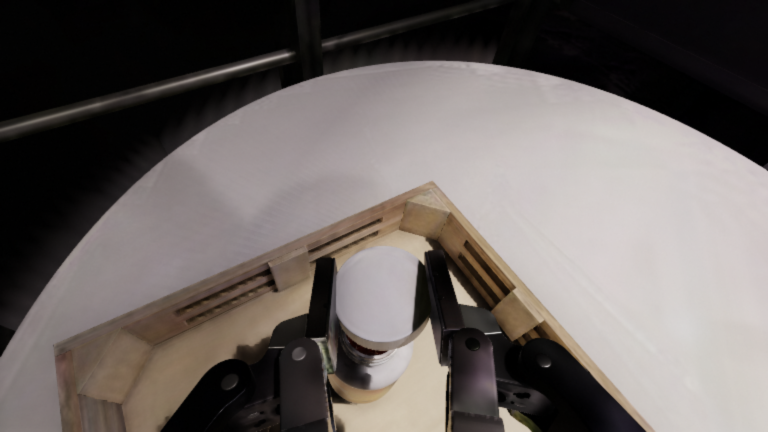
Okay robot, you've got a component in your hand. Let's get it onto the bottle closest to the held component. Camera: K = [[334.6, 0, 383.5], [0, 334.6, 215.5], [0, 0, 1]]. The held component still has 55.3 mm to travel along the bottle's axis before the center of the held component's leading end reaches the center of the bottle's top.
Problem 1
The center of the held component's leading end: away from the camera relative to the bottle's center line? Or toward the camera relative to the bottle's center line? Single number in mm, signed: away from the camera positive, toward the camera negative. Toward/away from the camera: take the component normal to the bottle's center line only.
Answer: -6

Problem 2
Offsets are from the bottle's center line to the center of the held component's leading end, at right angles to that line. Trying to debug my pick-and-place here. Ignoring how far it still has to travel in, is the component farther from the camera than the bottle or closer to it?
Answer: Closer

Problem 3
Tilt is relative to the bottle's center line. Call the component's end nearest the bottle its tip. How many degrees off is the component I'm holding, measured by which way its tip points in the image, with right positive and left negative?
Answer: 8°

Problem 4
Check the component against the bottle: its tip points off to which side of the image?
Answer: Right
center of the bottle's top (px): (372, 326)
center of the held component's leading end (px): (383, 300)
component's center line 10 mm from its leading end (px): (382, 290)
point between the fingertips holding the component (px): (381, 269)
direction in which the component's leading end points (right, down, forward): [0.03, 0.58, 0.81]
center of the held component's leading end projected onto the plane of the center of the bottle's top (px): (372, 338)
